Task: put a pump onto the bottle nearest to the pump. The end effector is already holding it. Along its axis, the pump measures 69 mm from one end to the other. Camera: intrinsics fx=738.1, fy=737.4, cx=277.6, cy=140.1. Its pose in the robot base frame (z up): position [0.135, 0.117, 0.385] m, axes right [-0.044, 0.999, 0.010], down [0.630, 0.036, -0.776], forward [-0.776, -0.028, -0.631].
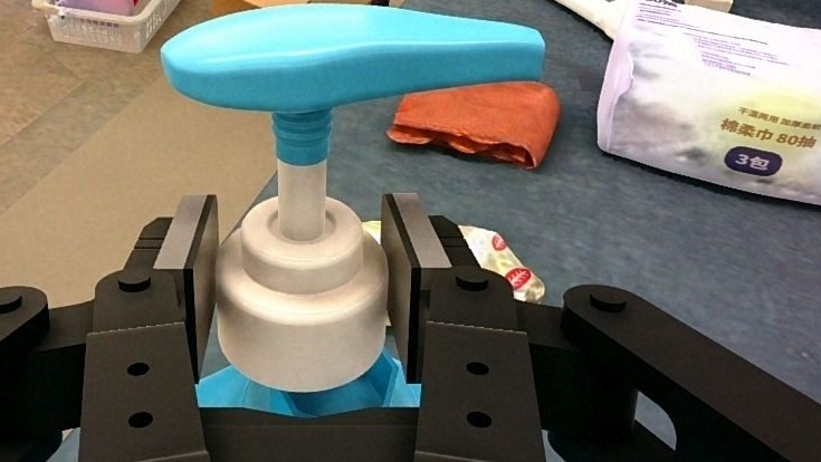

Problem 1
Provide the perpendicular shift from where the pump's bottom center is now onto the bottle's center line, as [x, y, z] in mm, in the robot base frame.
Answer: [-3.3, 8.5, 0.0]
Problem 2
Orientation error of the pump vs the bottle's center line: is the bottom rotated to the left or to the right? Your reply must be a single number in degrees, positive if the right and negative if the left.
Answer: 2
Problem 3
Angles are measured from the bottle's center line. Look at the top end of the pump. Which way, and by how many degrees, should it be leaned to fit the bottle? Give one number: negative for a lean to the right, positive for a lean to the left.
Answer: -2°
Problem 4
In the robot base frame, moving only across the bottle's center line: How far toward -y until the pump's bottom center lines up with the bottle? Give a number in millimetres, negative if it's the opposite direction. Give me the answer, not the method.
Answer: -8
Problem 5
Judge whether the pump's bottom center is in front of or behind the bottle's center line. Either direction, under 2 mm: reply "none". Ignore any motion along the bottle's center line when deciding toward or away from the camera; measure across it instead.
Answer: In front
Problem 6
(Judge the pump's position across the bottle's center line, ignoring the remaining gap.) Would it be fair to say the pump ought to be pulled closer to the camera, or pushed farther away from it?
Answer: pushed
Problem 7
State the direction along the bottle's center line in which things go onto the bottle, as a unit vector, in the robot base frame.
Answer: [0.00, 0.00, -1.00]
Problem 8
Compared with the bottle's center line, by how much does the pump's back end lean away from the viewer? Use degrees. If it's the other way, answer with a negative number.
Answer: 10
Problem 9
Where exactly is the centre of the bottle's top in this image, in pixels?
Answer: (335, 370)
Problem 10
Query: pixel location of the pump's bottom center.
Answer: (301, 327)
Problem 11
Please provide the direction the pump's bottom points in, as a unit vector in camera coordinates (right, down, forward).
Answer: [0.01, 0.87, 0.48]
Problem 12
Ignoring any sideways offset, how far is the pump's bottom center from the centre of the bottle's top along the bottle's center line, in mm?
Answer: 20 mm
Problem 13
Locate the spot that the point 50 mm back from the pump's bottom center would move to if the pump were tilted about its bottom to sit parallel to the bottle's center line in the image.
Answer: (310, 146)
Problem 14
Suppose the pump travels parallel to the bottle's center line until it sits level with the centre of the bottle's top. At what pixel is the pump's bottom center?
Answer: (298, 381)
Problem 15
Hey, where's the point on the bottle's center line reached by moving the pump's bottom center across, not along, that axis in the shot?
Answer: (340, 316)
